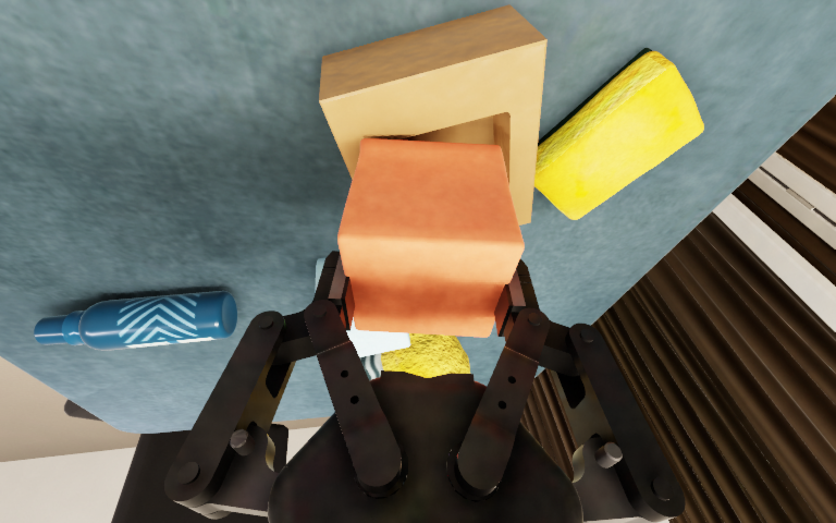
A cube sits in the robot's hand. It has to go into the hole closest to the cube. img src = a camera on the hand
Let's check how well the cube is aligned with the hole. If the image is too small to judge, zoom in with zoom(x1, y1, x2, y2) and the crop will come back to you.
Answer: zoom(270, 10, 620, 360)
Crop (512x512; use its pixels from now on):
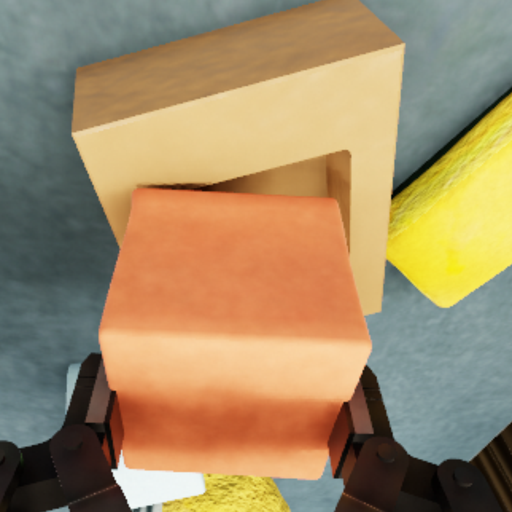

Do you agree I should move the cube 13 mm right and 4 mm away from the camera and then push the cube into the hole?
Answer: Not yet. Swing the cube's back end 9 degrees right and 3 degrees away from the camera, pivoting on its leading end. Twist it 13 degrees counterclockwise, as seen from its back end. Then make that move, and guide it straight in.
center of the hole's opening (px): [259, 257]
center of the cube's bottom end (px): [229, 271]
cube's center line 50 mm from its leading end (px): [228, 369]
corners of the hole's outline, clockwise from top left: [144, 201], [352, 147], [349, 300], [191, 338]
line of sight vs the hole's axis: 40 degrees
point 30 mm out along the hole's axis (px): [276, 308]
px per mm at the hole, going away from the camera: 1.9
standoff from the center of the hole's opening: 7 mm
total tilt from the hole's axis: 10 degrees
